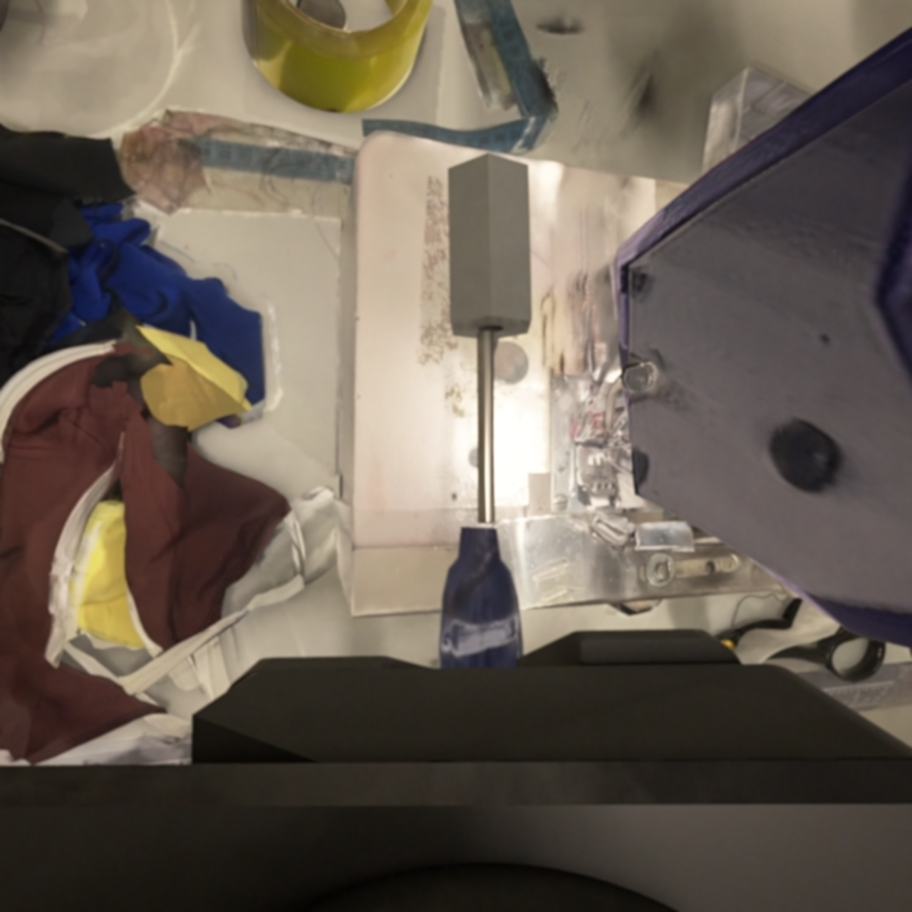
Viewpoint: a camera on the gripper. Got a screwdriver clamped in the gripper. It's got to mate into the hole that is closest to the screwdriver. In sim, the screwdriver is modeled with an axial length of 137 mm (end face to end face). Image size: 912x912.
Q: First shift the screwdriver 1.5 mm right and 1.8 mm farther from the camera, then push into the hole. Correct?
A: Not yet. Swing the screwdriver's rear end 3° farther from the camera, pivoting on its leading end. Then make that move, and push it straight in.

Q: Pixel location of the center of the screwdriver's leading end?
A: (485, 332)

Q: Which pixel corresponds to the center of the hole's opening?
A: (490, 328)

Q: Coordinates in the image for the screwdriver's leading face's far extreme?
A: (485, 335)

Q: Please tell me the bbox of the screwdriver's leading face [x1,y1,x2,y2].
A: [476, 329, 493, 335]

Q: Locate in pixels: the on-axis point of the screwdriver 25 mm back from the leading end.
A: (486, 422)

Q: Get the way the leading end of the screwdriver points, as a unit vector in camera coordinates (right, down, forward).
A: [-0.01, -0.99, 0.10]

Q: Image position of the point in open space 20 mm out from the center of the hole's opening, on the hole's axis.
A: (492, 400)

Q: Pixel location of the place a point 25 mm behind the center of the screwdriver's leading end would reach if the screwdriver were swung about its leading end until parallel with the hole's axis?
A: (486, 423)
